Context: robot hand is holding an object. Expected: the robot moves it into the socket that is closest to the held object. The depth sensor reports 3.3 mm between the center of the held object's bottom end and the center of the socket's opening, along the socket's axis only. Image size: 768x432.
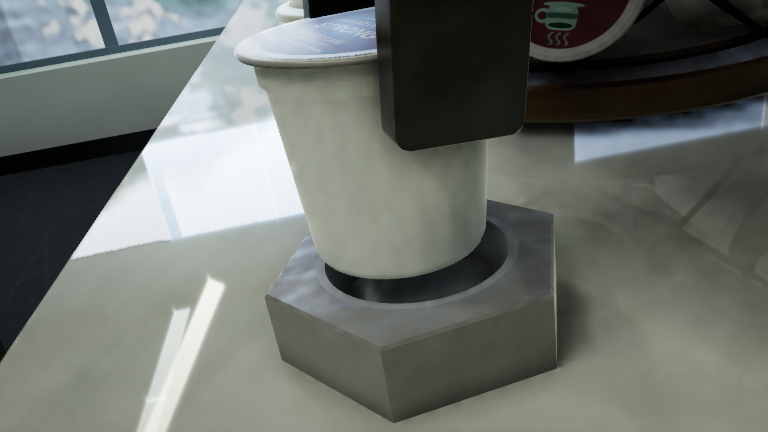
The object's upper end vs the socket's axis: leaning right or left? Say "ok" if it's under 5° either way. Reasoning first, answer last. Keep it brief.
Bottom at (400, 236)
30 mm back along its center line: (381, 101)
If it were straight, that would be at (378, 101)
The difference has a component of 2.7 px right
At about 5.14 px/mm, that's 2.7 / 5.14 = 0.5 mm
Its upper end leans asin(0.5 / 30) = 1° that way, so its bottom points left
Answer: ok
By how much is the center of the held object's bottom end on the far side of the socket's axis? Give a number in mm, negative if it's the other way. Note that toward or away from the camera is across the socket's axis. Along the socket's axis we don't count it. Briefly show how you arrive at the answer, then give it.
Bottom at (400, 236), socket at (415, 251)
Gap along the axis ≈ 3.3 mm
Pushed straight in, it lands at (402, 250)
Its miss has a component of 3.7 px away from the camera
Scale that way ≈ 2.23 px/mm
Offset = 3.7 / 2.23 = 1.7 mm
Answer: +1.7
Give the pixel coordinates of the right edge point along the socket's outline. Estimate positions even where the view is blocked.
(507, 237)
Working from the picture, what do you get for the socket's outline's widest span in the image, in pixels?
186 px
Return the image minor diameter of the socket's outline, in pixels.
89 px
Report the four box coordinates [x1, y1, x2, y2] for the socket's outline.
[324, 211, 509, 303]
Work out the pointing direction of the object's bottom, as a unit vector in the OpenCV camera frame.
[0.13, 0.89, 0.44]
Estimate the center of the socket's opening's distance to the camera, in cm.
13.8 cm
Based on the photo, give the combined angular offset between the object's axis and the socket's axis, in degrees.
1°
